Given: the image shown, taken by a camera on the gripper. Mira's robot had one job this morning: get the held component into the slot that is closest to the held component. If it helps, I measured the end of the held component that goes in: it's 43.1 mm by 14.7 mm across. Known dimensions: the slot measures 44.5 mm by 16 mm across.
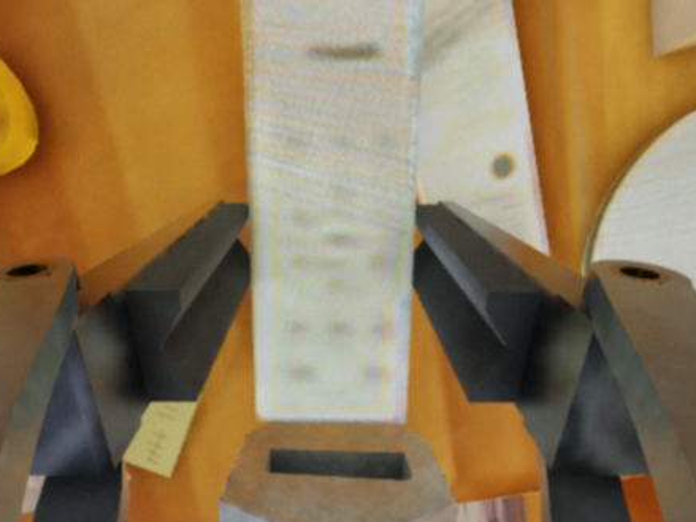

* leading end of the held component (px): x=330, y=415
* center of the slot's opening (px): x=337, y=463
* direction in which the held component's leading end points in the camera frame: [-0.01, 0.99, 0.16]
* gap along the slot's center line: 17.8 mm
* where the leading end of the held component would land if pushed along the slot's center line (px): x=328, y=471
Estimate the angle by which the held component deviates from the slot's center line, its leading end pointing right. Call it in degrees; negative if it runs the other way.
+1
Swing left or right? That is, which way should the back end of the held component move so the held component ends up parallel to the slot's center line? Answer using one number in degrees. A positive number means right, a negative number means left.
+1
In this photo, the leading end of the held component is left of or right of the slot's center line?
left
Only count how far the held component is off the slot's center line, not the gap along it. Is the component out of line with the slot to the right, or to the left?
left
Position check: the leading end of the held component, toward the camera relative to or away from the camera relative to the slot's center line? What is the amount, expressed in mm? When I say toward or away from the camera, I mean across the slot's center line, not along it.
toward, 4.5 mm
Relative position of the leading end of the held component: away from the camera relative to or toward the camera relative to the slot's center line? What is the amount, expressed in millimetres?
toward, 4.5 mm
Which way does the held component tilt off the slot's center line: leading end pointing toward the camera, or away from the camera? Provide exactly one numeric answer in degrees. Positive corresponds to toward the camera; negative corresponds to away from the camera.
0
